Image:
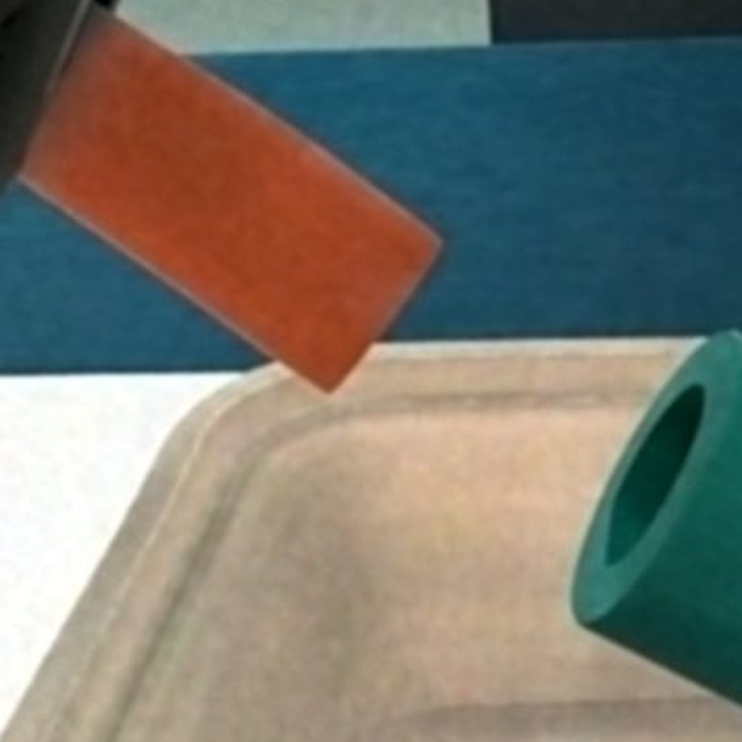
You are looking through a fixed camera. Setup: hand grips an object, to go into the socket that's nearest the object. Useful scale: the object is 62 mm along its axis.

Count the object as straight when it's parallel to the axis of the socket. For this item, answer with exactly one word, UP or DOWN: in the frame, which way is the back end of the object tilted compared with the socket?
UP
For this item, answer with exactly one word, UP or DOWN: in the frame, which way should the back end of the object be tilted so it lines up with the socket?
DOWN
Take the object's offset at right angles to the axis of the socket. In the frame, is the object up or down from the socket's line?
It's up from the line in the frame.
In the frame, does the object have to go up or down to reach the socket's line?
It has to go down in the frame.
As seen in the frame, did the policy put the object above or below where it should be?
Above
